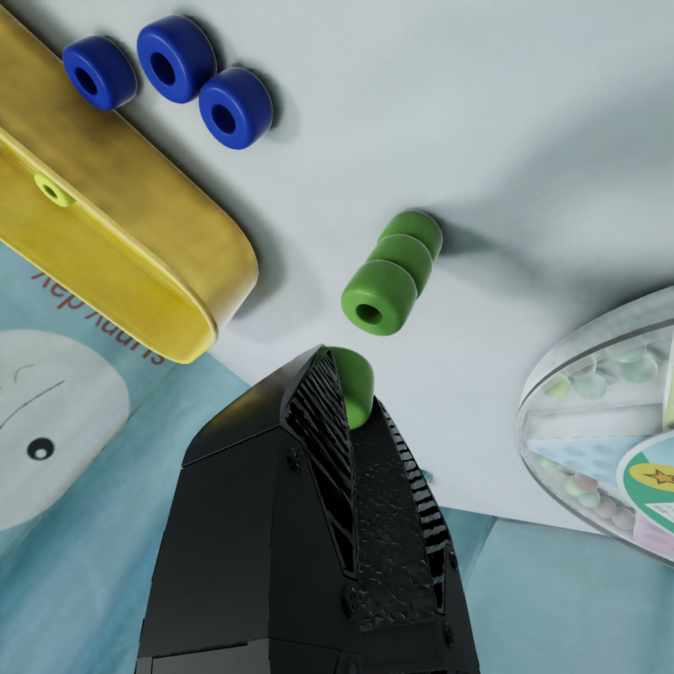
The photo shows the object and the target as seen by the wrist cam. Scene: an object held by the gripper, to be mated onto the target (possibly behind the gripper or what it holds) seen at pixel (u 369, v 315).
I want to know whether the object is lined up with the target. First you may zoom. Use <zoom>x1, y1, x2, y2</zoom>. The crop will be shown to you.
<zoom>260, 260, 430, 430</zoom>
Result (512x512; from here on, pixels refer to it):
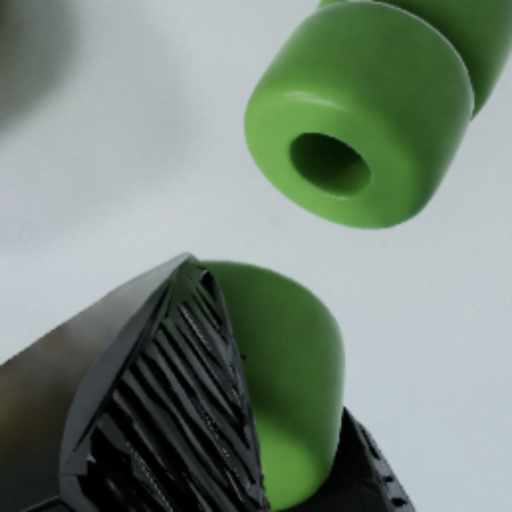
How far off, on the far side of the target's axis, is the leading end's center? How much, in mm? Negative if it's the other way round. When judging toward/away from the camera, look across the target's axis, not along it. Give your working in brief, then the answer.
Leading end at (232, 322), target at (329, 167)
Gap along the axis ≈ 26.5 mm
Pushed straight on, it lands at (323, 166)
Its miss has a component of 2.2 px further from the camera
Scale that way ≈ 4.46 px/mm
Offset = 2.2 / 4.46 = 0.5 mm
=> 0.5
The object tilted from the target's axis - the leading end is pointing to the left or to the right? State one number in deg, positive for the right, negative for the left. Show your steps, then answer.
Leading end at (232, 322)
10 mm back along its center line: (219, 393)
If it were straight, that would be at (193, 389)
The difference has a component of 24.6 px to the right
At about 8.72 px/mm, that's 24.6 / 8.72 = 2.8 mm
Its tail end leans asin(2.8 / 10) = 16° that way, so its leading end points to the left
=> -16
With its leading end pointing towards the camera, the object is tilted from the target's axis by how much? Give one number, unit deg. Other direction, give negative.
-10
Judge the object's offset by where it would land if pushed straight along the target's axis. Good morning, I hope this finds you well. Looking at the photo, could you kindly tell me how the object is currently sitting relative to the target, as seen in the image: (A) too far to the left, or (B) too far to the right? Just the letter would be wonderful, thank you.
A
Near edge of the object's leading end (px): (262, 259)
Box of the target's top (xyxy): [241, 92, 422, 234]
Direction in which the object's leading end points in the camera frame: [0.15, -0.76, 0.63]
